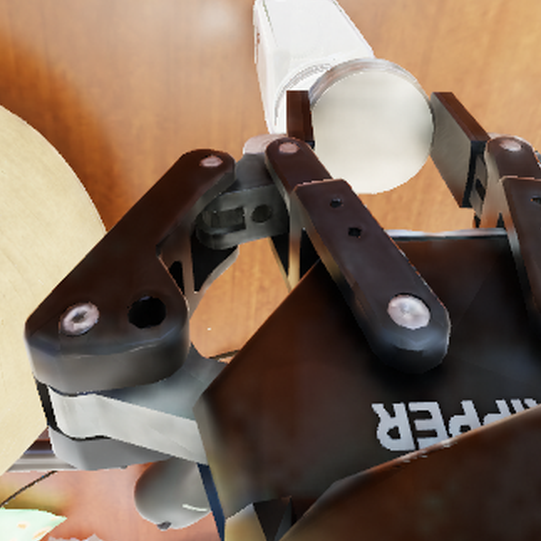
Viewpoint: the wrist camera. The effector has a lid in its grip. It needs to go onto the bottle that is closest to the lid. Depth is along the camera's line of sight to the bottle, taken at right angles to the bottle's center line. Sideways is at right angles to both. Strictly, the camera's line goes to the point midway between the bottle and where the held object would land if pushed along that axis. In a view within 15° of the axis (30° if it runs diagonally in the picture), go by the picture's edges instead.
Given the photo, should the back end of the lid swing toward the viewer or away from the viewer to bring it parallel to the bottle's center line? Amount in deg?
12.1° away
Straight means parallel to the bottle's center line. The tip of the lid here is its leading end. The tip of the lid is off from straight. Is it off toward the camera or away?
away
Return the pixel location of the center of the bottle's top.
(333, 126)
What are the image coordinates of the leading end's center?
(363, 121)
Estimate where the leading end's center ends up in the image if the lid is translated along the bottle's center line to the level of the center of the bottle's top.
(359, 113)
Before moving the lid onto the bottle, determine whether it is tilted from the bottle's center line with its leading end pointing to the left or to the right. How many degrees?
0.0°
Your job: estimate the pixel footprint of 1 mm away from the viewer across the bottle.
2.4
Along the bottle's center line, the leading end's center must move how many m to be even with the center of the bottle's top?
0.0055 m
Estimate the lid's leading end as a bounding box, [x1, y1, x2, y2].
[298, 57, 428, 181]
